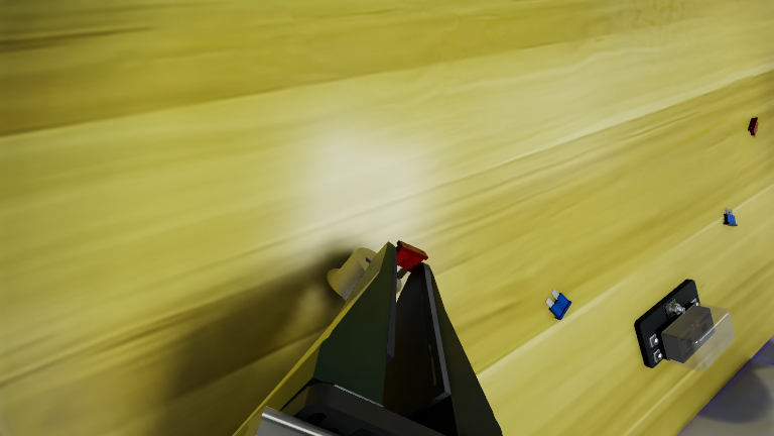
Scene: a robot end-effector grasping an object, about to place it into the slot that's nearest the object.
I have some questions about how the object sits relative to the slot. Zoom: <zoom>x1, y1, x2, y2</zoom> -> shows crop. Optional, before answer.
<zoom>320, 240, 440, 360</zoom>
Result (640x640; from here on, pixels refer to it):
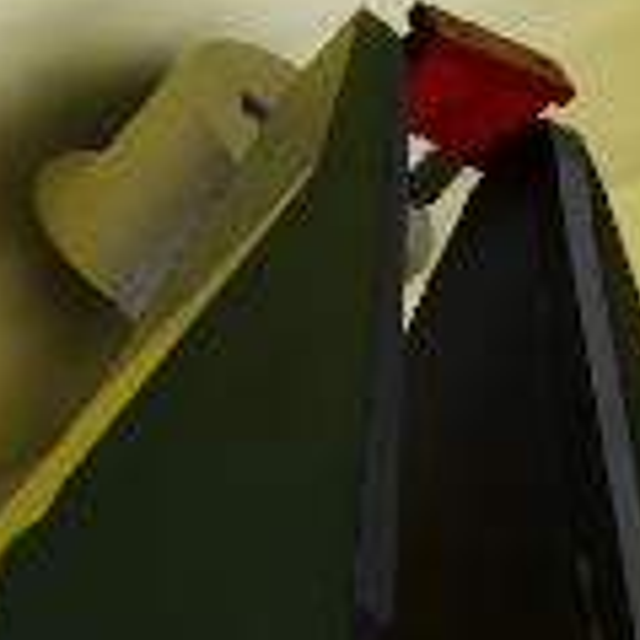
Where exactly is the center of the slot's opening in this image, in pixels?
(315, 149)
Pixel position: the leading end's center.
(374, 191)
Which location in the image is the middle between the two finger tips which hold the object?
(394, 161)
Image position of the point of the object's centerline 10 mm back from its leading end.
(438, 118)
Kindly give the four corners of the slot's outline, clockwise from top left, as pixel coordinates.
(241, 89), (385, 183), (389, 207), (242, 112)
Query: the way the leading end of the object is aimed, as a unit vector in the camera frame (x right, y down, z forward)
[-0.60, 0.75, 0.29]
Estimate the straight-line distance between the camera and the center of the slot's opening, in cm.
17.6 cm
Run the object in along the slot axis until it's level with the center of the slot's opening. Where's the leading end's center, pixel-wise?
(333, 235)
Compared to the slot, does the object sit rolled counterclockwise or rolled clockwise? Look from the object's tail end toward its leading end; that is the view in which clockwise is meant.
Counterclockwise
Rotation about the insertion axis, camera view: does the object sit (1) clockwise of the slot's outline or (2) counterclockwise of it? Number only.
2
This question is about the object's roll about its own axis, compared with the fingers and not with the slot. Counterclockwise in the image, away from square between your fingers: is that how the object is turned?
Yes
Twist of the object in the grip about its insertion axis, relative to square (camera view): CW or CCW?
CCW
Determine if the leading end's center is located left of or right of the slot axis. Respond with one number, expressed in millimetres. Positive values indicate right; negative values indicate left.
+7.2
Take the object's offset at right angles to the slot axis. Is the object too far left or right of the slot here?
right
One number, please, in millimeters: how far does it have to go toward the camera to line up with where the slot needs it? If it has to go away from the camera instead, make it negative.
-12.8 mm
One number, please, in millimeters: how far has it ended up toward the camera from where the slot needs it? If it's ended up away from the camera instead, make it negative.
+12.8 mm
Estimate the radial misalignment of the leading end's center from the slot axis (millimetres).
14.7
